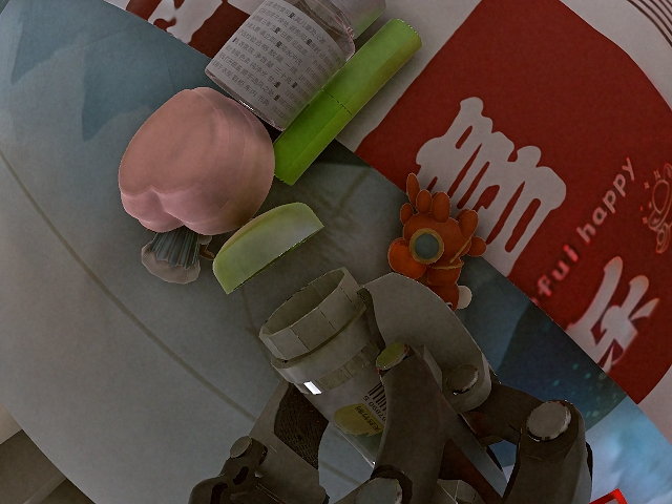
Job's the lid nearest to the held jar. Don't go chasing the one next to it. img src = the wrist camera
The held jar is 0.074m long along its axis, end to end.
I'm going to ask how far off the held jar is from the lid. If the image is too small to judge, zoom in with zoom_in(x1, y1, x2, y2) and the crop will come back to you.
zoom_in(110, 150, 420, 460)
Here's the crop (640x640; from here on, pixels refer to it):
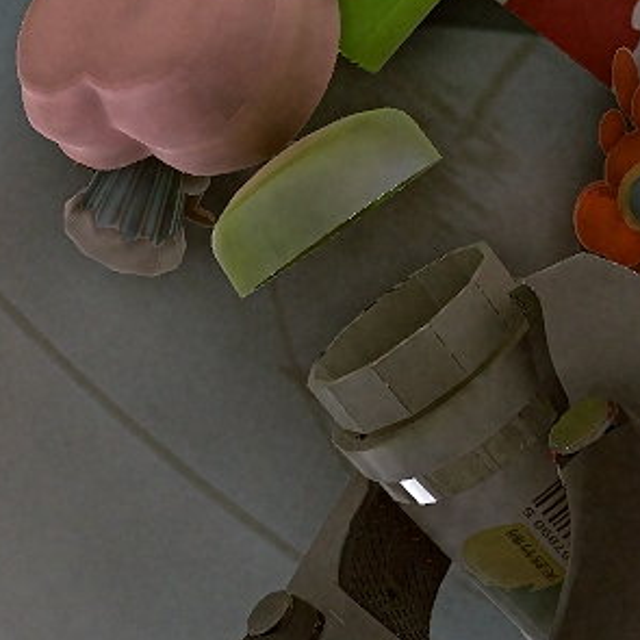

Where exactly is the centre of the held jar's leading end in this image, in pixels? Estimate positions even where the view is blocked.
(397, 312)

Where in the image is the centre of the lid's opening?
(341, 227)

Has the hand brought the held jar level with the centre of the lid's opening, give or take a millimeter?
no

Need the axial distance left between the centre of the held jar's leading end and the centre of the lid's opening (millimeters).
16.4 mm

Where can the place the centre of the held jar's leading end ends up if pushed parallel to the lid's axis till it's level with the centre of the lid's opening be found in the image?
(337, 228)

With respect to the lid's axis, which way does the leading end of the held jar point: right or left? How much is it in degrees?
left, 2°

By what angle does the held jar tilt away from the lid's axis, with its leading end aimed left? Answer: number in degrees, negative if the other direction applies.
2

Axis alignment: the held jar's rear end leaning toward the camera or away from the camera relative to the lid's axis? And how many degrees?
away, 6°

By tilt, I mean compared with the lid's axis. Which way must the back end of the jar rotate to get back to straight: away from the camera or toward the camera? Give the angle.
Toward the camera, 6°

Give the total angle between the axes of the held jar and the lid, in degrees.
6°
